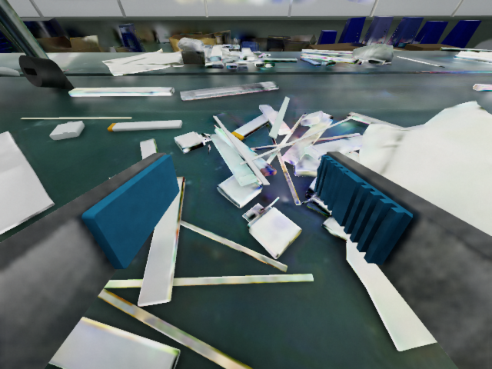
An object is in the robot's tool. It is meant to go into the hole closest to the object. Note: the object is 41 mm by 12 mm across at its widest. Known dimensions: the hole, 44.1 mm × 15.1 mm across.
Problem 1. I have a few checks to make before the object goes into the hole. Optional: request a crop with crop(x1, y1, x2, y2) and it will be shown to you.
crop(0, 20, 100, 120)
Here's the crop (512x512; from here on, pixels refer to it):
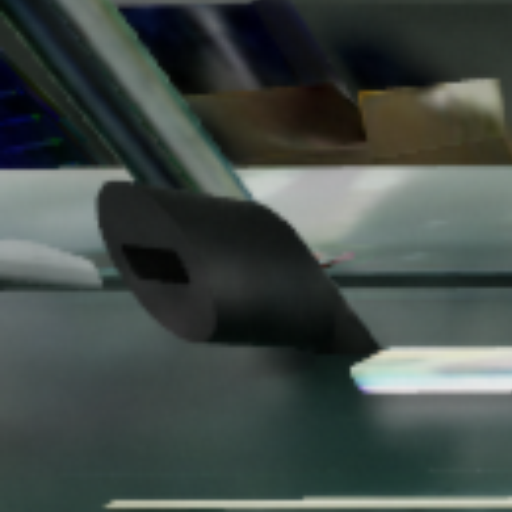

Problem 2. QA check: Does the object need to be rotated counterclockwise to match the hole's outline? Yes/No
Yes

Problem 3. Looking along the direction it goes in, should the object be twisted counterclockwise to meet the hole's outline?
Yes.

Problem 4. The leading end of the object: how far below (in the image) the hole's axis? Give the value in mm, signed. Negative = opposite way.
4.5

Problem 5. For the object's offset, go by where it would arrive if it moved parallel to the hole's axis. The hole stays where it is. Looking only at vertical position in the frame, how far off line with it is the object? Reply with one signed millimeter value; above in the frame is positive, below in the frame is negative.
-4.5 mm

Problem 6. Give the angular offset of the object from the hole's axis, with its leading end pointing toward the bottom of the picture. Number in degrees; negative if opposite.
1

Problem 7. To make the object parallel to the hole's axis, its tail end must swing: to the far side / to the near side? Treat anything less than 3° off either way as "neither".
neither

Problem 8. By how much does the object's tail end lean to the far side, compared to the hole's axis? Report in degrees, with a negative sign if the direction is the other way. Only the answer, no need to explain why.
-1

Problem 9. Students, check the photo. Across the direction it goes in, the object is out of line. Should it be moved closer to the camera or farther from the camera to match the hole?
Farther

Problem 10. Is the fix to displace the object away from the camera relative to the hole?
Yes

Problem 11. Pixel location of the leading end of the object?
[66, 266]

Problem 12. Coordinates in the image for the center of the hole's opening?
[155, 264]

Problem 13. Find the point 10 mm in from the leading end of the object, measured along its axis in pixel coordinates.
[34, 262]

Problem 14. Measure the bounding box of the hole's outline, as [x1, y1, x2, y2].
[122, 244, 189, 284]

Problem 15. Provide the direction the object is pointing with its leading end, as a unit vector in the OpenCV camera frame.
[0.26, -0.44, 0.86]

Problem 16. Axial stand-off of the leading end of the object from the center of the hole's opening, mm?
40.5 mm

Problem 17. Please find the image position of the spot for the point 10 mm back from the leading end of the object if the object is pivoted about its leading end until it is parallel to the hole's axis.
[34, 263]

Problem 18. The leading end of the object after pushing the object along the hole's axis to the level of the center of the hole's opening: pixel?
[184, 277]
